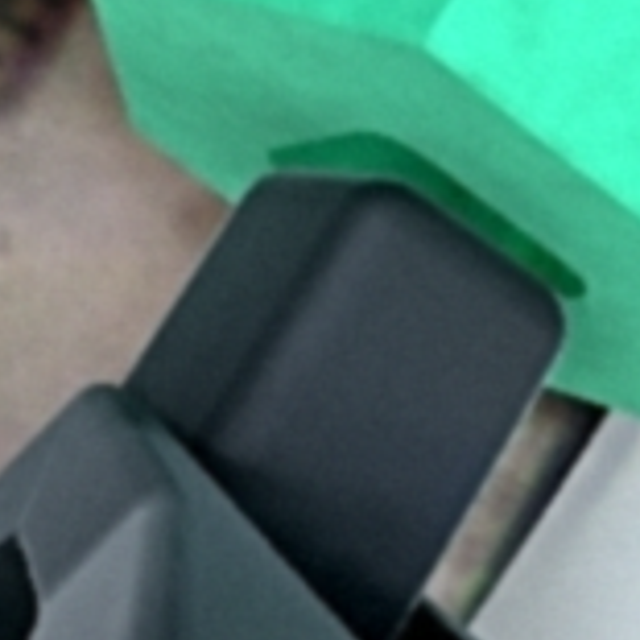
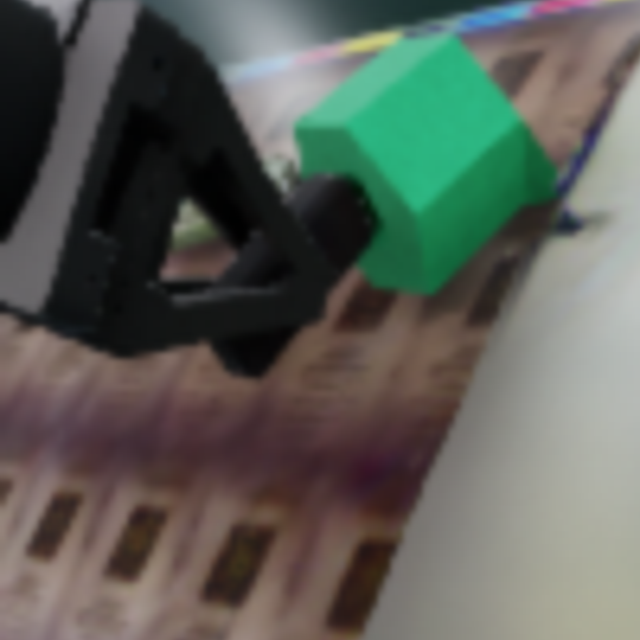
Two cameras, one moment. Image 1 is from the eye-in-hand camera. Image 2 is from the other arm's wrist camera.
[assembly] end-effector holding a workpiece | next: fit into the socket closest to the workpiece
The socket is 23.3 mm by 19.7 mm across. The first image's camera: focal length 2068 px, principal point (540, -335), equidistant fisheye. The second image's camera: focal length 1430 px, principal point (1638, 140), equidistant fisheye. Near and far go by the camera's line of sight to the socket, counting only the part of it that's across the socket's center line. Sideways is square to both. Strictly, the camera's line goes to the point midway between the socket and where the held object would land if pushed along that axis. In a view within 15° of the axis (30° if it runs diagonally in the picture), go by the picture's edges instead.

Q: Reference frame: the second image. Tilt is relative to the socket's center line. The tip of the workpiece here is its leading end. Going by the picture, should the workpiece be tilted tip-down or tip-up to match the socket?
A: tip-down
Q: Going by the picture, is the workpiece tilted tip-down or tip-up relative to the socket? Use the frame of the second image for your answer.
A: tip-up
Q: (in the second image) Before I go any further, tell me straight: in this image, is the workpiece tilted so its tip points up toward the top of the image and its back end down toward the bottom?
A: Yes
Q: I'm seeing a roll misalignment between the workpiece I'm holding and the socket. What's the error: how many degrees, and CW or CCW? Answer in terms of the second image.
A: 4° CW
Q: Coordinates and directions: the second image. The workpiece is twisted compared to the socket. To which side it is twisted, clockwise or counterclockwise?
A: Clockwise
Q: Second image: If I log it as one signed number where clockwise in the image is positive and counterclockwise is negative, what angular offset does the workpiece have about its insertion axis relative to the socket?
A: 4°
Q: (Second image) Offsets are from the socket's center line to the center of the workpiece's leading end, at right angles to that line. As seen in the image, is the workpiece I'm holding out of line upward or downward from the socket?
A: upward
